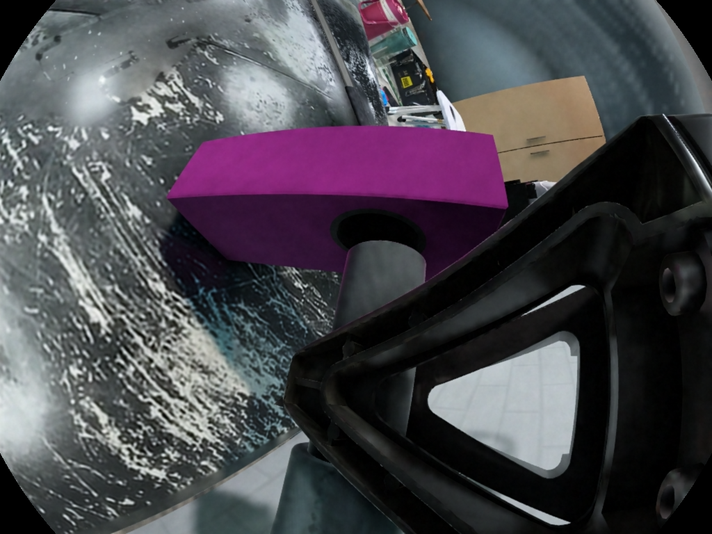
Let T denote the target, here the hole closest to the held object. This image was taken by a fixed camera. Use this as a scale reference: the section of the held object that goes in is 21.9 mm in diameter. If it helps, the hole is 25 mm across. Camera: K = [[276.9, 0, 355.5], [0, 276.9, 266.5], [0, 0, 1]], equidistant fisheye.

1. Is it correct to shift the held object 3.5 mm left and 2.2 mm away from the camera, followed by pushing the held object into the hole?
Yes. It's already straight, so go ahead.

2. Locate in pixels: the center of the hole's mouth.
[377, 239]

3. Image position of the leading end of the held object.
[386, 260]

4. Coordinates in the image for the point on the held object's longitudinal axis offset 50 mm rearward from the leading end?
[355, 449]

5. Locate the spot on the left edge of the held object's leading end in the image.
[347, 254]

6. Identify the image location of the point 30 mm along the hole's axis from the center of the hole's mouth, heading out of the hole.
[359, 338]

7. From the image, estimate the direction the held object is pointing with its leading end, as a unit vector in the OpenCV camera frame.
[0.17, -0.89, 0.42]

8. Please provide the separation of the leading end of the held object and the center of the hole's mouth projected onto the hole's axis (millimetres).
7.8 mm

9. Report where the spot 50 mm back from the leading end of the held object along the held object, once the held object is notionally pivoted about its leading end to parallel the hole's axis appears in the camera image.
[352, 449]

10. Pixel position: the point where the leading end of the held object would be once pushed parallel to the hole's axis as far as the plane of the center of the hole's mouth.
[390, 237]

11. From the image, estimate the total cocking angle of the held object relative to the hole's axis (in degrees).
0.8°
